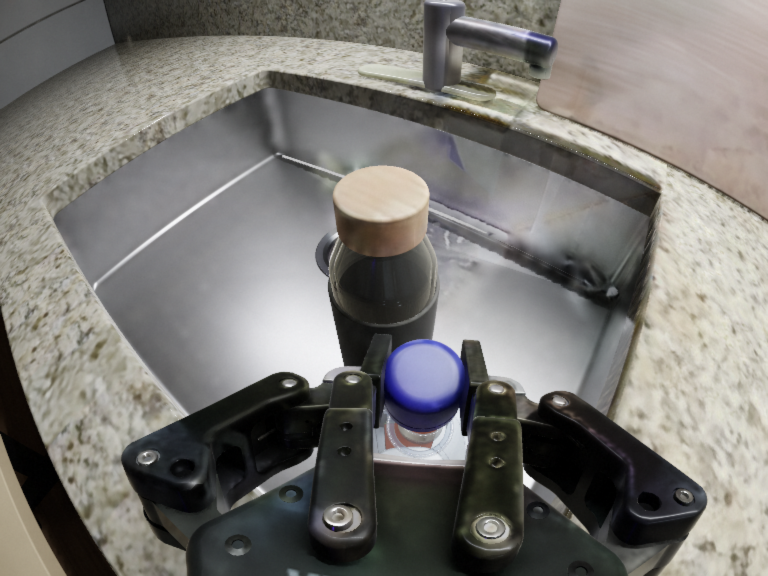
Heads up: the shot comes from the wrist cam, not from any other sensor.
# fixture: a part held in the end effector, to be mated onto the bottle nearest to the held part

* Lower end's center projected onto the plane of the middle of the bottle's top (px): (419, 412)
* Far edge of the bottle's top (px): (427, 385)
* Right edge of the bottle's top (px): (451, 415)
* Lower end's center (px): (422, 396)
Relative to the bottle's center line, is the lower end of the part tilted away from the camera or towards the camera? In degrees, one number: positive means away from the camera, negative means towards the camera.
1
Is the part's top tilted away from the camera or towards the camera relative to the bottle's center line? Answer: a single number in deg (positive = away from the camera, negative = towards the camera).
-1
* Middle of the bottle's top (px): (422, 411)
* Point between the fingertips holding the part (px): (424, 359)
